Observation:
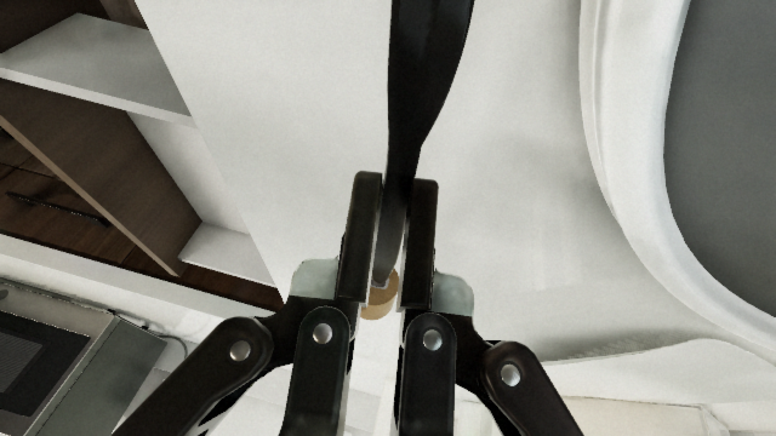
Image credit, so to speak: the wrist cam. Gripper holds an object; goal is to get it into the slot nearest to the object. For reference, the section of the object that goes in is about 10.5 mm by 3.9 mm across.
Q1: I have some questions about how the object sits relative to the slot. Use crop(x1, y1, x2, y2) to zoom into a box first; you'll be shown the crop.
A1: crop(280, 200, 410, 330)
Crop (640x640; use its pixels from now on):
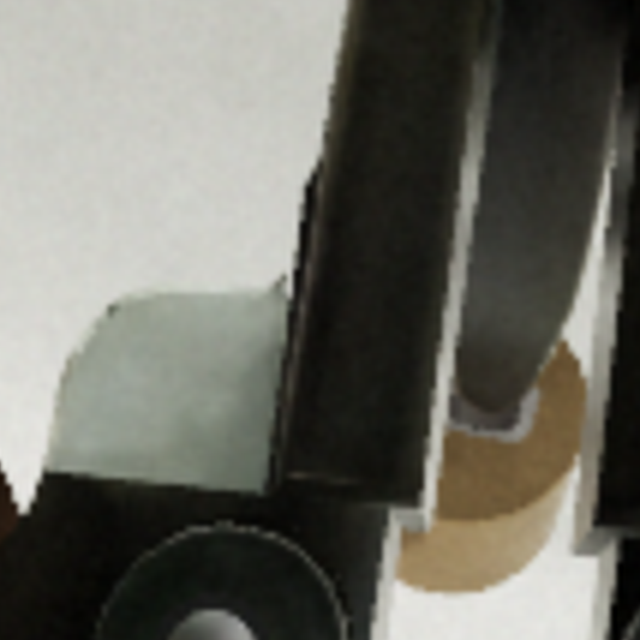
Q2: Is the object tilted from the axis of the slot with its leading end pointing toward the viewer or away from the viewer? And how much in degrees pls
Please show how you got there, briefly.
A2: If it were straight, the object would be seen about 23° from end-on
It's seen about 22° from end-on
Its tail end leans 23 - 22 = 1° toward the viewer, so its leading end points away from the viewer
Answer: 1° away
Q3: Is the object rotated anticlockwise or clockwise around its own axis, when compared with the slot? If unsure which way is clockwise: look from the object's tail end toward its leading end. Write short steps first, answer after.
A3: Across its leading end, its midline runs from [472, 401] to [510, 400]
Matched to the slot, that would run from [473, 396] to [509, 405]
So it's rolled about 18° anticlockwise
Answer: Anticlockwise
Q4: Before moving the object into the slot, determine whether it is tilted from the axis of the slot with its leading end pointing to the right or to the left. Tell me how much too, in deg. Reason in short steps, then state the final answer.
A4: Leading end at [491, 400]
50 mm back along its center line: [526, 164]
If it were straight, that would be at [537, 160]
The difference has a component of 10.8 px to the left
At about 12.33 px/mm, that's 10.8 / 12.33 = 0.9 mm
Its tail end leans asin(0.9 / 50) = 1° that way, so its leading end points to the right
Answer: 1° right
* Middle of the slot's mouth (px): [464, 399]
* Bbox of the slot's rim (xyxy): [408, 362, 525, 432]
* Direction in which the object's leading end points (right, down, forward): [-0.08, 0.55, 0.83]
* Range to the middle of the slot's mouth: 17.2 cm
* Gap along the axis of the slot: 1.6 mm
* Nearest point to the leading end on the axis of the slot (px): [465, 394]
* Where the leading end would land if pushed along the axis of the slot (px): [490, 406]
